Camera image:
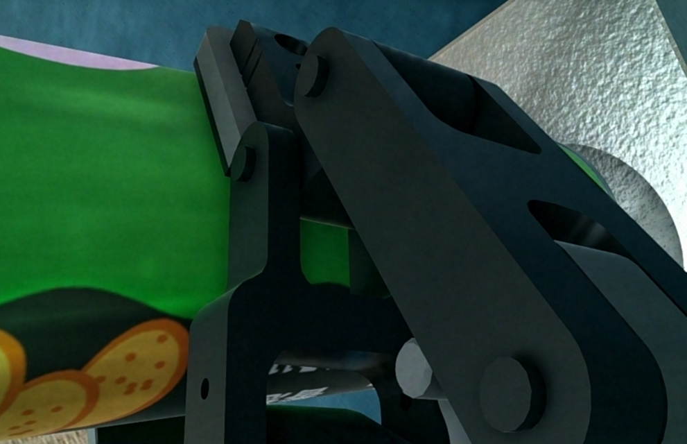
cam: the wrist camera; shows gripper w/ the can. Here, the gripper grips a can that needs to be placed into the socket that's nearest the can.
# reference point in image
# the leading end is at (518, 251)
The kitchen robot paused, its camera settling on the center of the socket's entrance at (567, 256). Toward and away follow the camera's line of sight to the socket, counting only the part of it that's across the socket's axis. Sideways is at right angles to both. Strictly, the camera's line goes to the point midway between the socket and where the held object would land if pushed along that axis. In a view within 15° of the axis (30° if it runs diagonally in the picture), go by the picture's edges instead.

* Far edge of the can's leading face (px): (437, 284)
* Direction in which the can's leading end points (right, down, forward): [0.77, 0.04, 0.64]
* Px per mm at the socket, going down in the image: 3.3
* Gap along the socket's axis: 16.6 mm
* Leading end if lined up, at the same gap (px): (537, 269)
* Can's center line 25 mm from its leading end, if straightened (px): (467, 271)
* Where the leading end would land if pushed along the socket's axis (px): (548, 240)
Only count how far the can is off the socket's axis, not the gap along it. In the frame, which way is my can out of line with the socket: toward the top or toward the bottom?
top
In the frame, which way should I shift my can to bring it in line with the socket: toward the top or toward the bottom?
bottom
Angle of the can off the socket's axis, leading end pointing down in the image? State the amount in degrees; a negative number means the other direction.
13
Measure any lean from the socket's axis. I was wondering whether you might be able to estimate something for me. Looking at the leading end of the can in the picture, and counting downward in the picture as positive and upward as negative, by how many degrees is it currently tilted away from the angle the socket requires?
+13°
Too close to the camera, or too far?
Too far.
